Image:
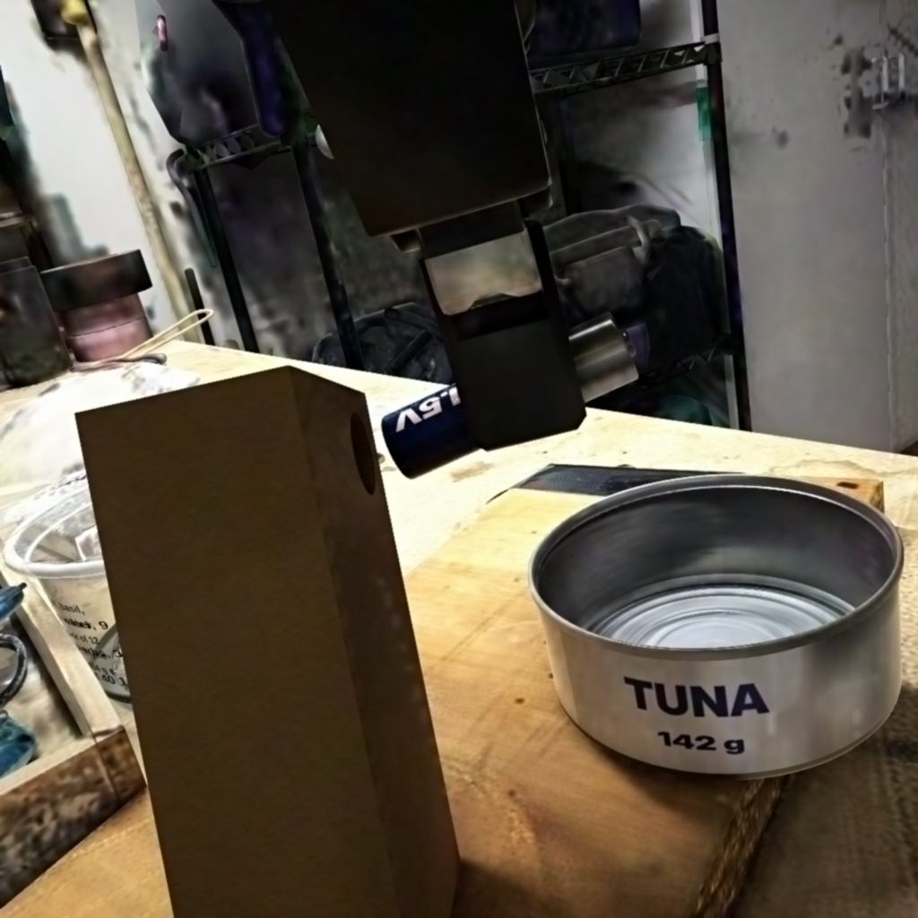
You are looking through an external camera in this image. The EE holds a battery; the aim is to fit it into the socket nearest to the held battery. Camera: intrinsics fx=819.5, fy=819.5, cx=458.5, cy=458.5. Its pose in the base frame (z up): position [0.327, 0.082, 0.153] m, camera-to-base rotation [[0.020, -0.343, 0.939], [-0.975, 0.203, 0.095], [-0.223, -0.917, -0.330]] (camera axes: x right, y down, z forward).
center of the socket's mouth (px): (363, 453)
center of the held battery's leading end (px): (396, 448)
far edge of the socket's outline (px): (371, 451)
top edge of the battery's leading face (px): (382, 417)
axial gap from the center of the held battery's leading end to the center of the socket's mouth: 5.3 mm
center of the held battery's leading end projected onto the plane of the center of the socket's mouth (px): (371, 454)
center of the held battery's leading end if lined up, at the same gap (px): (390, 447)
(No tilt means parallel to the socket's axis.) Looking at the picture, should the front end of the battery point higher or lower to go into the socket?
higher
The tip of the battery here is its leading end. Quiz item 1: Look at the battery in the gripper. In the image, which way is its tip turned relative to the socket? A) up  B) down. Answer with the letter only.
B
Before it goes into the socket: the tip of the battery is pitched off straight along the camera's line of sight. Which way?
Away from the lens
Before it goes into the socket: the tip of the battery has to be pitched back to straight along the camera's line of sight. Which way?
Toward the lens
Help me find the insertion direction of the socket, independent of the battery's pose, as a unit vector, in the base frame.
[0.00, 1.00, 0.00]
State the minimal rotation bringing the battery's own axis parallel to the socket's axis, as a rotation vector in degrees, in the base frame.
[13, 0, 2]
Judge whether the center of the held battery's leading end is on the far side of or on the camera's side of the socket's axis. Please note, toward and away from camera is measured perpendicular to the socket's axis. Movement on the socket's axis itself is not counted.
far side
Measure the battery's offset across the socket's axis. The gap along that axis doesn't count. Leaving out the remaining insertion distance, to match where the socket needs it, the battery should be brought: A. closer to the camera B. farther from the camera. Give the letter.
A
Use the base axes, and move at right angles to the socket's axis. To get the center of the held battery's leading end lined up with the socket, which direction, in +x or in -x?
-x
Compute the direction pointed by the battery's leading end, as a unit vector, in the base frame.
[0.03, 0.97, -0.23]
